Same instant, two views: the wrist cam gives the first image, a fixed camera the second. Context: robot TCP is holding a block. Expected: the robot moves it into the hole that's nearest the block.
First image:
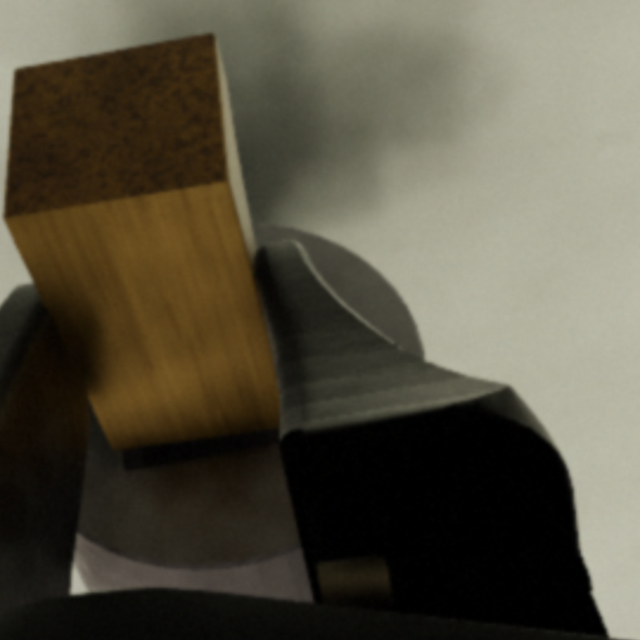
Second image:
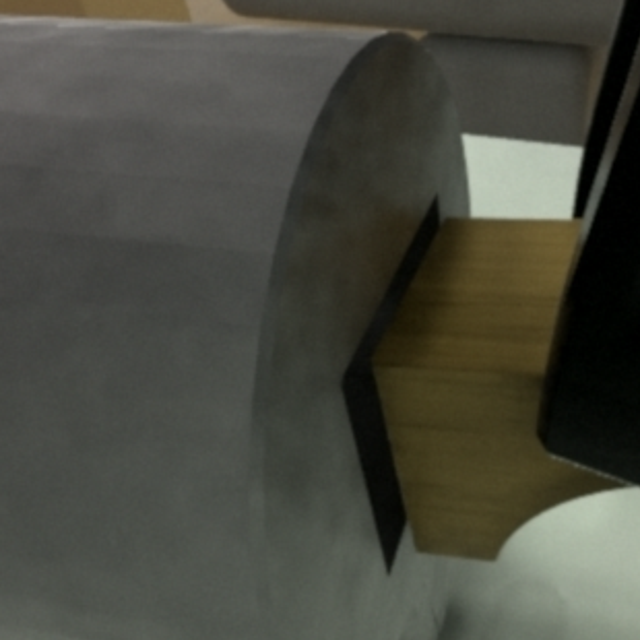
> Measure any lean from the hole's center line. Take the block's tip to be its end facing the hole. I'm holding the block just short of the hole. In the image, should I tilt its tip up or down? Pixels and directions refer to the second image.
Up
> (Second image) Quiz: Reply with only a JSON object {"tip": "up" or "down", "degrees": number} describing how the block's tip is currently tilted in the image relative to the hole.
{"tip": "down", "degrees": 3}
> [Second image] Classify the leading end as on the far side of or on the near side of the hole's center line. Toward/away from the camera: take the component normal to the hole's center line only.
far side
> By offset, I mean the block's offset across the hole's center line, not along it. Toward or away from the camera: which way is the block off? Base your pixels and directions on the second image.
Away from the camera
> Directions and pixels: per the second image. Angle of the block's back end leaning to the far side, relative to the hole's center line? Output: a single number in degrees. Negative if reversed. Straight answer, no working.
-2
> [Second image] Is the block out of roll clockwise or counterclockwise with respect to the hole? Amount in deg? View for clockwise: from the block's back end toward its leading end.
clockwise, 4°
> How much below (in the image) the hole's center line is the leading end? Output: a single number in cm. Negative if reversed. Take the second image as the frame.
-0.06
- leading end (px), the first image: [196, 364]
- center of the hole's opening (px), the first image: [213, 373]
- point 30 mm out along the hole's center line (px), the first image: [177, 253]
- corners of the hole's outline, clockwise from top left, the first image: [114, 320], [295, 284], [327, 434], [124, 471]
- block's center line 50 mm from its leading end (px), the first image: [127, 162]
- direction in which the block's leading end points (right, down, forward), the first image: [0.23, 0.68, 0.70]
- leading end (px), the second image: [430, 381]
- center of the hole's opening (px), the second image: [413, 384]
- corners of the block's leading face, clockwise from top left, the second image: [446, 214], [465, 391], [414, 555], [369, 363]
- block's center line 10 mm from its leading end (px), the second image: [515, 387]
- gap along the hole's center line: 0.13 cm
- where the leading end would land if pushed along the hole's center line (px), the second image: [419, 380]
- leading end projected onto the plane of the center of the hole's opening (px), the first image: [198, 369]
